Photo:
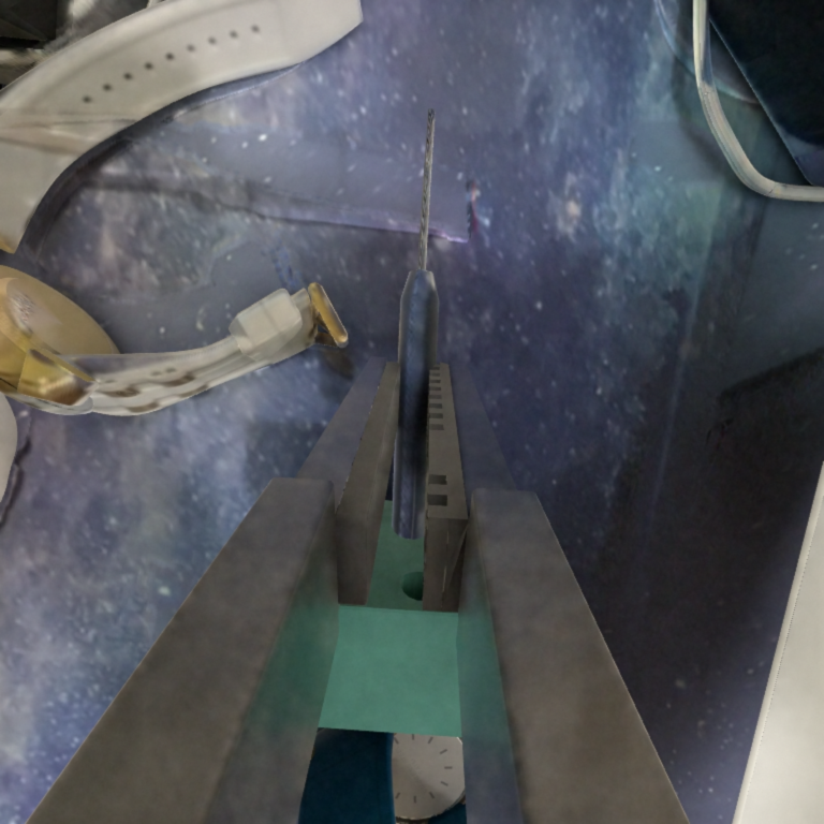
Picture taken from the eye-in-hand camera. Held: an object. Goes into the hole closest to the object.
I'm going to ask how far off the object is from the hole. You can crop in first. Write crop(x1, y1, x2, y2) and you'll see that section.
crop(150, 220, 570, 640)
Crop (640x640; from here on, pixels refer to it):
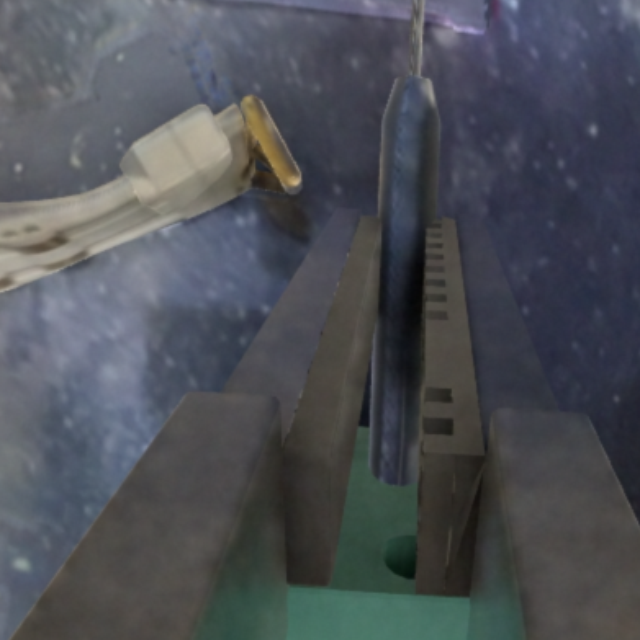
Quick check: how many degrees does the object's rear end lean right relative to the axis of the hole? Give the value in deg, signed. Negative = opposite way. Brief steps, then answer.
Leading end at (397, 473)
50 mm back along its center line: (413, 112)
If it were straight, that would be at (418, 113)
The difference has a component of 5.2 px left
At about 7.48 px/mm, that's 5.2 / 7.48 = 0.7 mm
Its rear end leans asin(0.7 / 50) = 1° that way, so its leading end points right
Answer: -1
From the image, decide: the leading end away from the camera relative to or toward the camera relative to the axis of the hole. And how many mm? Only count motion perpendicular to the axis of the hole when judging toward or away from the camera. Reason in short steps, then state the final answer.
Leading end at (397, 473), hole at (412, 555)
Gap along the axis ≈ 12.0 mm
Pushed straight in, it lands at (393, 554)
Its miss has a component of 0.3 px away from the camera
Scale that way ≈ 3.38 px/mm
Offset = 0.3 / 3.38 = 0.1 mm
Answer: away, 0.1 mm
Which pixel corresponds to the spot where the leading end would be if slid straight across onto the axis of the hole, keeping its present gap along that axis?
(417, 474)
